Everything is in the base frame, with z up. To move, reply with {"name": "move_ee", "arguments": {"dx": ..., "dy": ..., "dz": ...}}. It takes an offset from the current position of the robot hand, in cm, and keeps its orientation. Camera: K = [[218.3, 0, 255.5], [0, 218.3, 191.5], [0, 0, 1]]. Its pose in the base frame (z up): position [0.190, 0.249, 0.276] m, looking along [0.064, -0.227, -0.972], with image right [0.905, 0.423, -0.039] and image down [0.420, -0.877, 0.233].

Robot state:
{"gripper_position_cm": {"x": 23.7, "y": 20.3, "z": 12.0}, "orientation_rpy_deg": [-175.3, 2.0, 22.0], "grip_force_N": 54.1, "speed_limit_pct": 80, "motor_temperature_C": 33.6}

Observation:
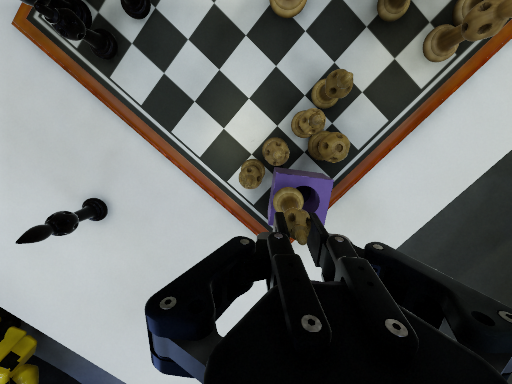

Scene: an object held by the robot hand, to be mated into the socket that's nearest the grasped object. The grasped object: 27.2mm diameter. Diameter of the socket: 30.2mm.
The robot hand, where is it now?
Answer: {"x": 23.7, "y": 20.3, "z": 12.0}
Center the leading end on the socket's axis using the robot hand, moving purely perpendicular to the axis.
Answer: {"name": "move_ee", "arguments": {"dx": 1.4, "dy": 0.4, "dz": 0.0}}
